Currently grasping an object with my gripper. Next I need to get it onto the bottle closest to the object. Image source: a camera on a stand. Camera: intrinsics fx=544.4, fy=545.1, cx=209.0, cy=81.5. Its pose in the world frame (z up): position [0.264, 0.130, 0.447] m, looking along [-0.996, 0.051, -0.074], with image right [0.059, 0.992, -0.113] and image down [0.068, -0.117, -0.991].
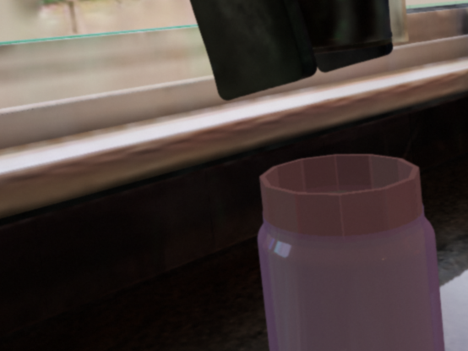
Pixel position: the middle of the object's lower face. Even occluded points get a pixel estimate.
(299, 51)
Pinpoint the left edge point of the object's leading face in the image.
(212, 60)
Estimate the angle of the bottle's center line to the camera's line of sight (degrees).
75 degrees
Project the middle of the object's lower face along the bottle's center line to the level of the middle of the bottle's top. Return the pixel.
(311, 170)
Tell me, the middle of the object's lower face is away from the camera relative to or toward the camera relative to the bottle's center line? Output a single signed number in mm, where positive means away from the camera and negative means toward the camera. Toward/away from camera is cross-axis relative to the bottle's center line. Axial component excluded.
3.0
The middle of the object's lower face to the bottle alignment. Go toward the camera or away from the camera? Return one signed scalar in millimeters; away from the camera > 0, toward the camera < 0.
-3.0
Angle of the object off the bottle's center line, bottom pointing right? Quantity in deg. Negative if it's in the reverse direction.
0
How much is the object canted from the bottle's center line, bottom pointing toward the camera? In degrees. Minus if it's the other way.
0
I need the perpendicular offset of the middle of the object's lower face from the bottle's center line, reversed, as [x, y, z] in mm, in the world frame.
[4.4, 5.2, 0.0]
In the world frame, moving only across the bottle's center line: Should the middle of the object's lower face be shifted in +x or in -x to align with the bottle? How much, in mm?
+x, 4.4 mm
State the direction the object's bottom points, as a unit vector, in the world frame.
[0.00, 0.00, -1.00]
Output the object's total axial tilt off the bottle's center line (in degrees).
0 degrees
